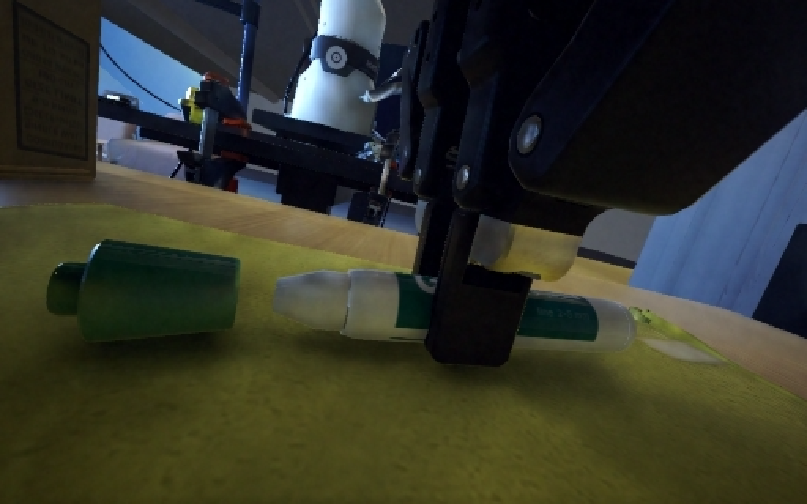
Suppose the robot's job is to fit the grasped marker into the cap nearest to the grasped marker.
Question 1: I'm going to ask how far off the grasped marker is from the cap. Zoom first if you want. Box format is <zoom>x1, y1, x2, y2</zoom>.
<zoom>150, 140, 460, 450</zoom>
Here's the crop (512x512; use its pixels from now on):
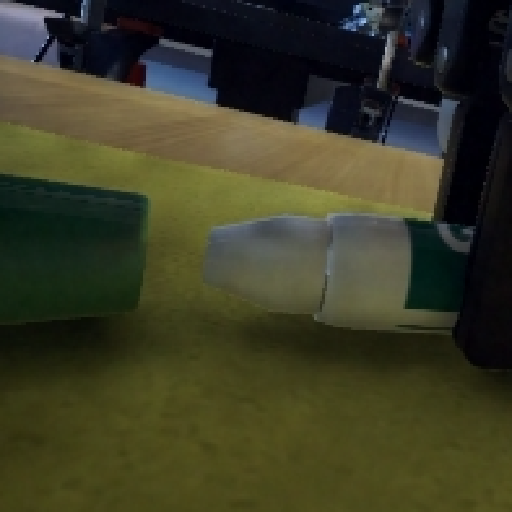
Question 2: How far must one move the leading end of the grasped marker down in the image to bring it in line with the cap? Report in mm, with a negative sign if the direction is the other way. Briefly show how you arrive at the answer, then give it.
Leading end at (207, 255), cap at (141, 252)
Gap along the axis ≈ 8.2 mm
Pushed straight in, it lands at (142, 254)
Its miss has a component of 1.4 px down in the image
Scale that way ≈ 7.45 px/mm
Offset = 1.4 / 7.45 = 0.2 mm
=> -0.2
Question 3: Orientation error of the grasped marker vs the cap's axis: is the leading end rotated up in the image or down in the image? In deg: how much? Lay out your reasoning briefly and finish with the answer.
Leading end at (207, 255)
30 mm back along its center line: (406, 274)
If it were straight, that would be at (390, 260)
The difference has a component of 12.8 px down in the image
At about 6.04 px/mm, that's 12.8 / 6.04 = 2.1 mm
Its back end leans asin(2.1 / 30) = 4° that way, so its leading end points up in the image
=> up, 4°
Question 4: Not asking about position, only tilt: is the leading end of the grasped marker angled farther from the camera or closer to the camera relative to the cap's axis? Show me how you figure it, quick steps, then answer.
Leading end at (207, 255)
30 mm back along its center line: (406, 274)
If it were straight, that would be at (390, 260)
The difference has a component of 22.1 px closer to the camera
At about 3.0 px/mm, that's 22.1 / 3.0 = 7.4 mm
Its back end leans asin(7.4 / 30) = 14° that way, so its leading end points farther from the camera
=> farther
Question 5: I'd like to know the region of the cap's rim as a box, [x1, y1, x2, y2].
[134, 200, 148, 306]
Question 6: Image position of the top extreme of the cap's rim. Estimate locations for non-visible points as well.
(147, 199)
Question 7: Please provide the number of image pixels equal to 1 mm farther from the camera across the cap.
0.5
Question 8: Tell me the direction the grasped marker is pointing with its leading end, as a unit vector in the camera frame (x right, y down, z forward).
[-0.94, -0.14, -0.30]
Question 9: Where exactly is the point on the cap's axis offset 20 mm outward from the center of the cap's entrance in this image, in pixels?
(284, 256)
